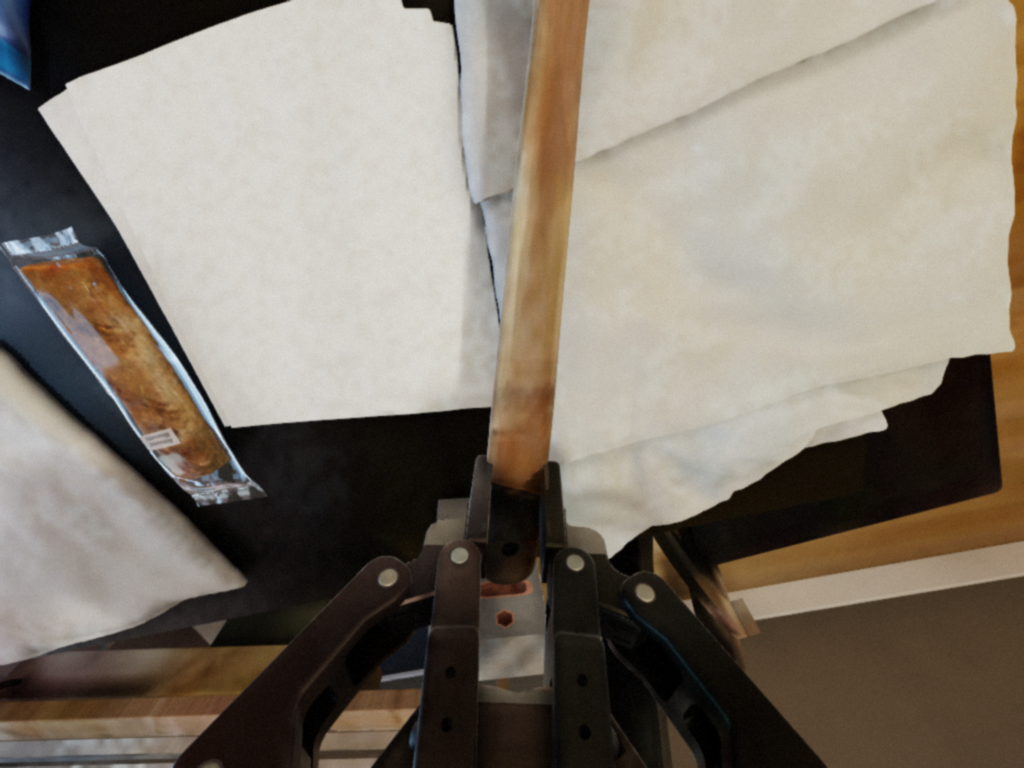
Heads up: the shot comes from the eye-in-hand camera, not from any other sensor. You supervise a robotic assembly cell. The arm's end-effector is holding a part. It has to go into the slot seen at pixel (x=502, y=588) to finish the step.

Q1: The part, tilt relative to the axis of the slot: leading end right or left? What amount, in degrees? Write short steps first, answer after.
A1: Leading end at (506, 578)
50 mm back along its center line: (514, 484)
If it were straight, that would be at (507, 487)
The difference has a component of 7.1 px right
At about 2.63 px/mm, that's 7.1 / 2.63 = 2.7 mm
Its rear end leans asin(2.7 / 50) = 3° that way, so its leading end points left
Answer: left, 3°
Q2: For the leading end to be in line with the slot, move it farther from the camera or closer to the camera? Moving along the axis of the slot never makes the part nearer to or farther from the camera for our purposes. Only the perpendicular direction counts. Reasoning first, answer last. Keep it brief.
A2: Leading end at (506, 578), slot at (502, 588)
Gap along the axis ≈ 24.2 mm
Pushed straight in, it lands at (506, 614)
Its miss has a component of 26.2 px closer to the camera
Scale that way ≈ 1.93 px/mm
Offset = 26.2 / 1.93 = 13.6 mm
Answer: farther
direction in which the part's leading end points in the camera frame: [-0.07, 0.91, 0.41]
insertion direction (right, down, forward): [-0.01, 0.89, 0.45]
